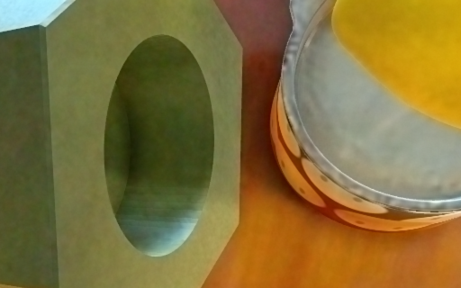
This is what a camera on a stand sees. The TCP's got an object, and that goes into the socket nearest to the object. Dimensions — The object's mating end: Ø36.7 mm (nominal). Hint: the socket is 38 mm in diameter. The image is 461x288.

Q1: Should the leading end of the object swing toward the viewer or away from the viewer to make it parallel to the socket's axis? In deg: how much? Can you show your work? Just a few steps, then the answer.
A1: If it were straight, the object would be seen about 73° from end-on
It's seen about 70° from end-on
Its rear end leans 73 - 70 = 3° toward the viewer, so its leading end points away from the viewer
So: 3 degrees toward
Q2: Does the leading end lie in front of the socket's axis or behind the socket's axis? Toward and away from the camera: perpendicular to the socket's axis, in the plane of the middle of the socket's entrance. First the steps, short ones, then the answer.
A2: Leading end at (333, 21), socket at (165, 149)
Gap along the axis ≈ 23.9 mm
Pushed straight in, it lands at (193, 41)
Its miss has a component of 29.6 px away from the viewer
Scale that way ≈ 2.74 px/mm
Offset = 29.6 / 2.74 = 10.8 mm
So: behind
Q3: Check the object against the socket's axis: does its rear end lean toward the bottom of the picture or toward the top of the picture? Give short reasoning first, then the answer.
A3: Leading end at (333, 21)
10 mm back along its center line: (405, 7)
If it were straight, that would be at (406, 10)
The difference has a component of 3.0 px toward the top of the picture
At about 7.42 px/mm, that's 3.0 / 7.42 = 0.4 mm
Its rear end leans asin(0.4 / 10) = 2° that way, so its leading end points toward the bottom of the picture
So: up
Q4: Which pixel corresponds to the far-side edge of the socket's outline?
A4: (214, 139)
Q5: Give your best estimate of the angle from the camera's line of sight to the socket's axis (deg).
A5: 60
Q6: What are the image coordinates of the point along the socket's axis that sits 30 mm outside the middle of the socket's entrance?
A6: (348, 144)
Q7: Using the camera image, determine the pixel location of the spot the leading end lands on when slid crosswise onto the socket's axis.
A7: (305, 146)
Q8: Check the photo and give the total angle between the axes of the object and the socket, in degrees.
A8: 4
